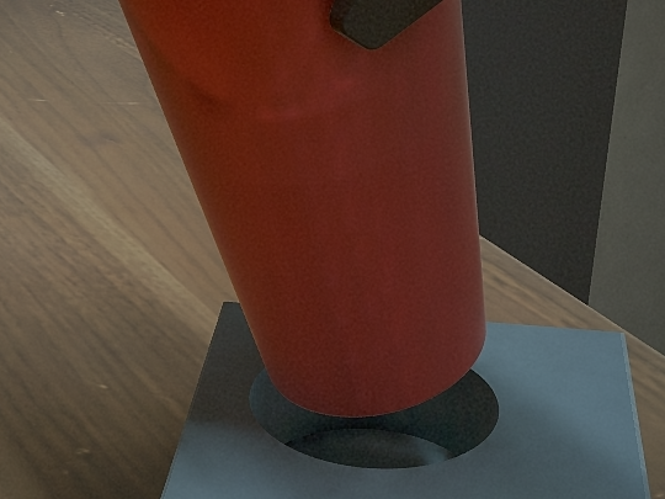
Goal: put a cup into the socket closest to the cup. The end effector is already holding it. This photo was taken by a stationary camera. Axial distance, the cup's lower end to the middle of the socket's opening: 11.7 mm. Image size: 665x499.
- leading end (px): (375, 344)
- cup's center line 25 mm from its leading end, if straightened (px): (381, 245)
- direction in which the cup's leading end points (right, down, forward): [0.21, 0.79, 0.57]

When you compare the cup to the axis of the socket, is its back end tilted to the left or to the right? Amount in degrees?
13° left

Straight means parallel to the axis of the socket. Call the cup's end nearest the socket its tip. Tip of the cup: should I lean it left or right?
Left.
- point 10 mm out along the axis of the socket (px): (376, 362)
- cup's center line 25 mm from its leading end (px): (355, 256)
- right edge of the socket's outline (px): (499, 408)

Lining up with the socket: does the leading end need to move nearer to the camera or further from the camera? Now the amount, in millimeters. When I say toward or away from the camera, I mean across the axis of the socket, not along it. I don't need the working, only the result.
5.0 mm nearer

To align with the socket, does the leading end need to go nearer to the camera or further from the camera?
nearer
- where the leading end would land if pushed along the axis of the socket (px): (372, 388)
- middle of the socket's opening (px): (373, 400)

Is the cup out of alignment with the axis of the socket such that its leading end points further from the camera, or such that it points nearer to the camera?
further

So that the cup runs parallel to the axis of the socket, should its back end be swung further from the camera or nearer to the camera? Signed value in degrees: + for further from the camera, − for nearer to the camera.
10
